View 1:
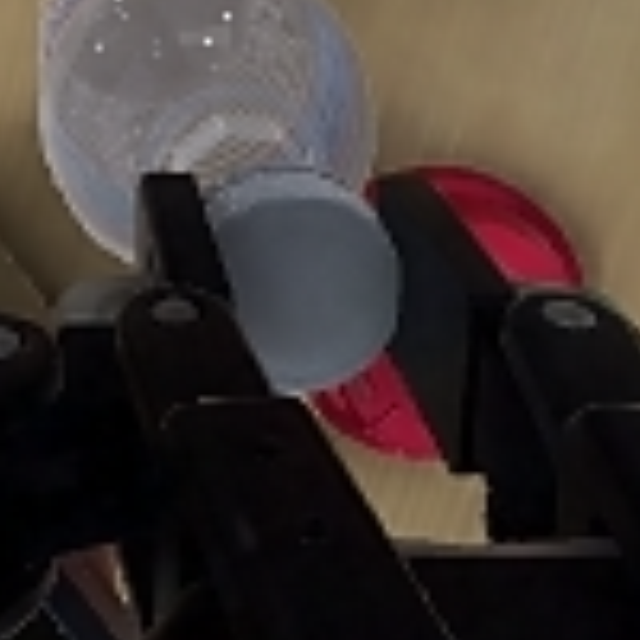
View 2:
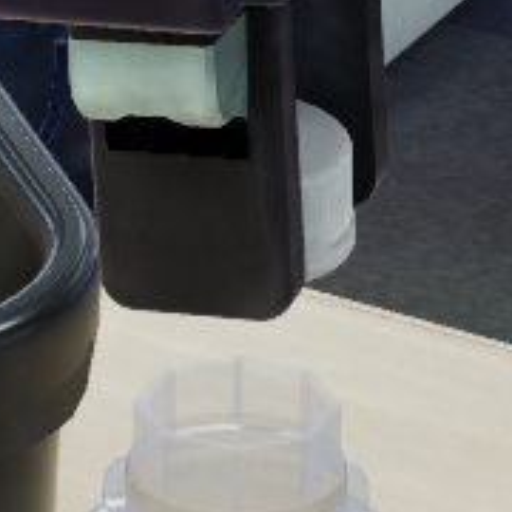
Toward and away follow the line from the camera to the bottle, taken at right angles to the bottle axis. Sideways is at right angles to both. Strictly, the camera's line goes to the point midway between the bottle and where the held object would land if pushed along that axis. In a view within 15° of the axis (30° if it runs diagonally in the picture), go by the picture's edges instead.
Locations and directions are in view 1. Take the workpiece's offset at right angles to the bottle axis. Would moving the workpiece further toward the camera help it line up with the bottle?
Yes
